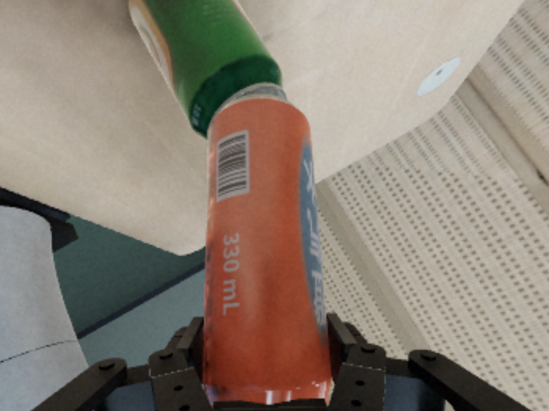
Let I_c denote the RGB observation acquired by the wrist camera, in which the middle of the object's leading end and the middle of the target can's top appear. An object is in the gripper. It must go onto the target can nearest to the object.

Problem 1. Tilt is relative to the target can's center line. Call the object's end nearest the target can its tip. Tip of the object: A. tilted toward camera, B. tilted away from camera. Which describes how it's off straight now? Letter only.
B

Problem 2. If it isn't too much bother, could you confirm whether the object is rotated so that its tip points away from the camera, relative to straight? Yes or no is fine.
Yes

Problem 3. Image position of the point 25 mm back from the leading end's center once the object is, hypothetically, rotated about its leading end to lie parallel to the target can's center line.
[280, 161]

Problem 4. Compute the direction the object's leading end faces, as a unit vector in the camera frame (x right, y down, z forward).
[-0.02, -0.96, 0.27]

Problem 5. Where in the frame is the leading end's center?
[259, 126]

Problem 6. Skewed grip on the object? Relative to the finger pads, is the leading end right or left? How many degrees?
0.2° right

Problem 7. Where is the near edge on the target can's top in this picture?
[233, 99]

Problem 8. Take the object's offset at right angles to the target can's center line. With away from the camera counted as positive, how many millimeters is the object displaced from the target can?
-16 mm

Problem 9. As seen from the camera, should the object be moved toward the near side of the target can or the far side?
far

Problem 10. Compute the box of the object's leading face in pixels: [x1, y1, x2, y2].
[215, 92, 302, 152]

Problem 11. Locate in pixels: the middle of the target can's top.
[249, 123]

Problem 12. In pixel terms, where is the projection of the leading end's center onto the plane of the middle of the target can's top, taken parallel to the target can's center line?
[246, 106]

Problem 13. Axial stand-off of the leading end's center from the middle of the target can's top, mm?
15 mm

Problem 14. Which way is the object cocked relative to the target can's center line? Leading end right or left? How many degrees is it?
24.0° right

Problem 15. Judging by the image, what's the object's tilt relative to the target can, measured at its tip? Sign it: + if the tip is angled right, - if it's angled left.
24.0°

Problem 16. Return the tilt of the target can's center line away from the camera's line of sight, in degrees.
58.5
